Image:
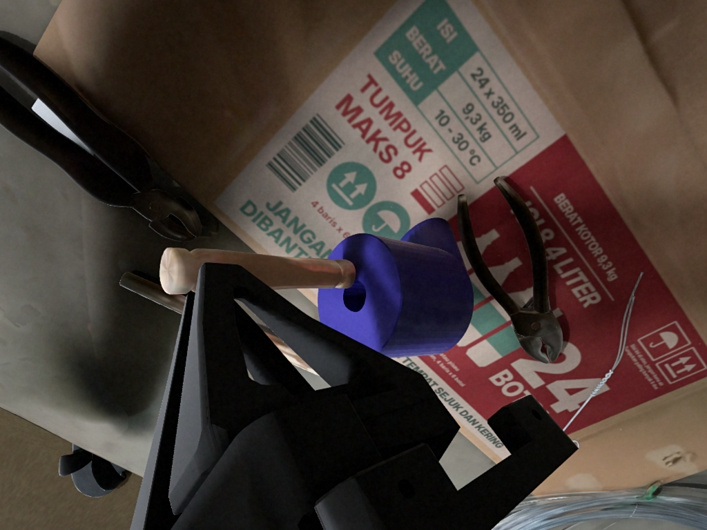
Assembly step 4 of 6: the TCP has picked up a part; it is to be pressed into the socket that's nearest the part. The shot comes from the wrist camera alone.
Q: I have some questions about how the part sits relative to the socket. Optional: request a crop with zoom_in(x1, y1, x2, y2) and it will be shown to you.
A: zoom_in(210, 170, 390, 350)
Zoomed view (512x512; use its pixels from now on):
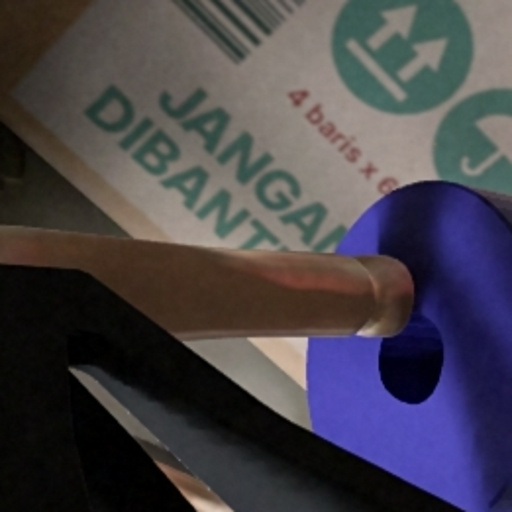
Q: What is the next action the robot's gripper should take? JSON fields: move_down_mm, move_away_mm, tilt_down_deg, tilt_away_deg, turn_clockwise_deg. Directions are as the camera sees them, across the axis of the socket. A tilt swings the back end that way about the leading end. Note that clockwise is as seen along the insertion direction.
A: {"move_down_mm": 9.9, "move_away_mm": -5.3, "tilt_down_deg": -4, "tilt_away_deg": 4, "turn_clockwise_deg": 0}
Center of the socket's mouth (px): [410, 357]
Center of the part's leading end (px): [385, 295]
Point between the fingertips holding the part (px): [9, 311]
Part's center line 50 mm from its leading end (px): [122, 291]
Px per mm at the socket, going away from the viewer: 3.9
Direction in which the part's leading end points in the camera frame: [0.71, 0.03, 0.70]
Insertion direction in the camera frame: [0.75, 0.10, 0.65]
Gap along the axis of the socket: 2.2 mm
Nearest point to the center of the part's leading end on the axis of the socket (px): [399, 356]
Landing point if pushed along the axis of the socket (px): [395, 297]
